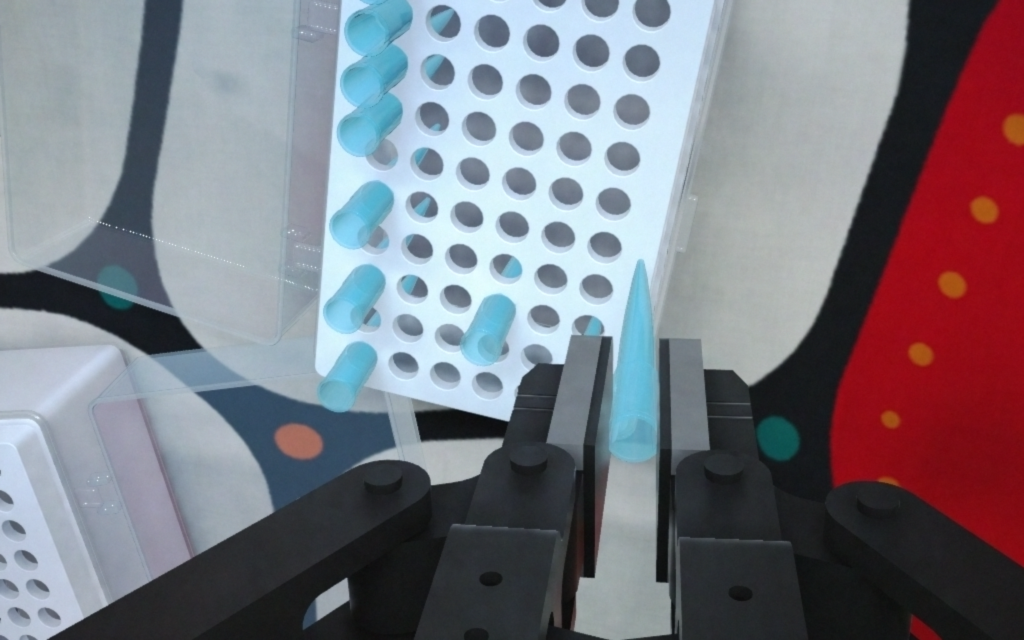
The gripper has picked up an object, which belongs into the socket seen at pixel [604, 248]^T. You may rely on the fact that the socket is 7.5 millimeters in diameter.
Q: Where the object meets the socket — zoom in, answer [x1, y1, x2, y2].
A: [520, 170, 730, 380]
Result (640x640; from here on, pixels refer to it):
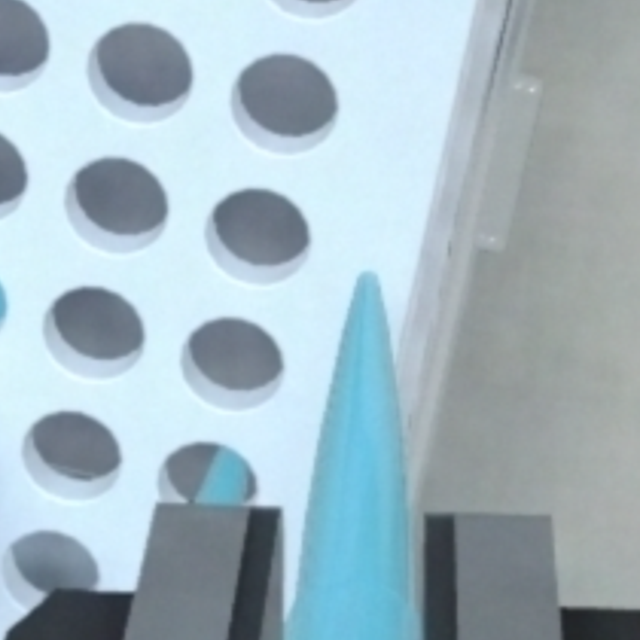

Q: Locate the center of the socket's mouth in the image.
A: (257, 238)

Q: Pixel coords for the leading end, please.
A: (368, 280)

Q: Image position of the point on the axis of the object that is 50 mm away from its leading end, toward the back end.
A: (353, 626)

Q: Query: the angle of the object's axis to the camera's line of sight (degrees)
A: 24°

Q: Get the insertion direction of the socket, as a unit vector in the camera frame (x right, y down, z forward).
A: [0.21, -0.44, 0.87]

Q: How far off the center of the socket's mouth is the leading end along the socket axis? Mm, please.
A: 7.3 mm

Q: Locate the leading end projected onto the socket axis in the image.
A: (242, 277)

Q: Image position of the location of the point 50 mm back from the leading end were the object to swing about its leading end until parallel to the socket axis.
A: (271, 619)

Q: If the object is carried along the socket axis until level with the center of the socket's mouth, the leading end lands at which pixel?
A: (379, 240)

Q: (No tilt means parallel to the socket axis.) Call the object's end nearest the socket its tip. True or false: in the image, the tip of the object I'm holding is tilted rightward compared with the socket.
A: False

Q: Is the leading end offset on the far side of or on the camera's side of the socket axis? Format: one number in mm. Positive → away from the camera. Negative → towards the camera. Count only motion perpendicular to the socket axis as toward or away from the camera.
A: -2.8

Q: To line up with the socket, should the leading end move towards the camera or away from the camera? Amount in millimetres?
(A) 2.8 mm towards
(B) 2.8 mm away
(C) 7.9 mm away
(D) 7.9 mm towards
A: B
